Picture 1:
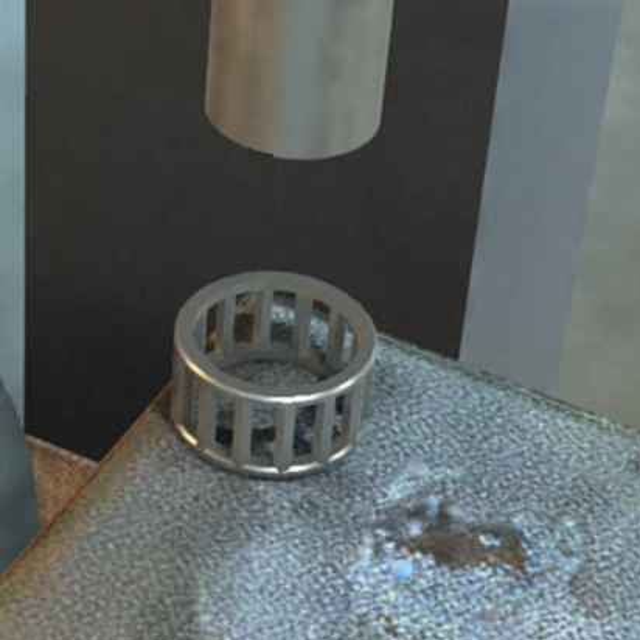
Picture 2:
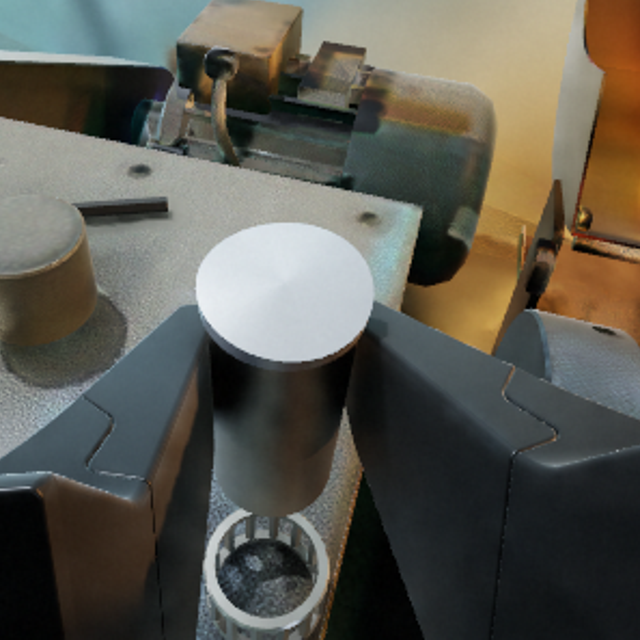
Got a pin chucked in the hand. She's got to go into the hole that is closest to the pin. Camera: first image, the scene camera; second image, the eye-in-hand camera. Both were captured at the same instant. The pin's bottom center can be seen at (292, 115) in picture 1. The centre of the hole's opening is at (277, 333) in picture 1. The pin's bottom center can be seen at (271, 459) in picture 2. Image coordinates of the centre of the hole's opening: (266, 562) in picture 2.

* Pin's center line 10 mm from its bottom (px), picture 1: (299, 38)
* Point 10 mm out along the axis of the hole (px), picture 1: (282, 268)
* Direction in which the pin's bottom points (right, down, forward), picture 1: [-0.14, 0.79, 0.60]
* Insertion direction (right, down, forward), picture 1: [-0.14, 0.74, 0.66]
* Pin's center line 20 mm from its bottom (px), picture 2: (276, 396)
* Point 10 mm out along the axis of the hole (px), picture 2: (267, 538)
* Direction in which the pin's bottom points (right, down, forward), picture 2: [-0.02, 0.70, 0.72]
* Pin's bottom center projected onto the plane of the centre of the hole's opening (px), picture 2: (266, 551)
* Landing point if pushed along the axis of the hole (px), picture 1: (273, 344)

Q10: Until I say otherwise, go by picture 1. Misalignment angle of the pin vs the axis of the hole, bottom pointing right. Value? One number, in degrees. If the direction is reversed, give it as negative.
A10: -0.4

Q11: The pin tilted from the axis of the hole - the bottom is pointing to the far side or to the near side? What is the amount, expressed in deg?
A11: 4.3 deg to the near side

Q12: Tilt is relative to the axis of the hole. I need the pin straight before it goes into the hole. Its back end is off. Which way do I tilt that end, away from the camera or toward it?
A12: Toward the camera.

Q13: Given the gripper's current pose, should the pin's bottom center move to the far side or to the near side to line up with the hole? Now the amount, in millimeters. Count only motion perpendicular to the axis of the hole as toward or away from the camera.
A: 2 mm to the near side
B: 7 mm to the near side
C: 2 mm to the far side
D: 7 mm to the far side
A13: C

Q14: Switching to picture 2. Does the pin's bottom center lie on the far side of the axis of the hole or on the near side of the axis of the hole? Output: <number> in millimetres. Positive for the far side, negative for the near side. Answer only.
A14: 2
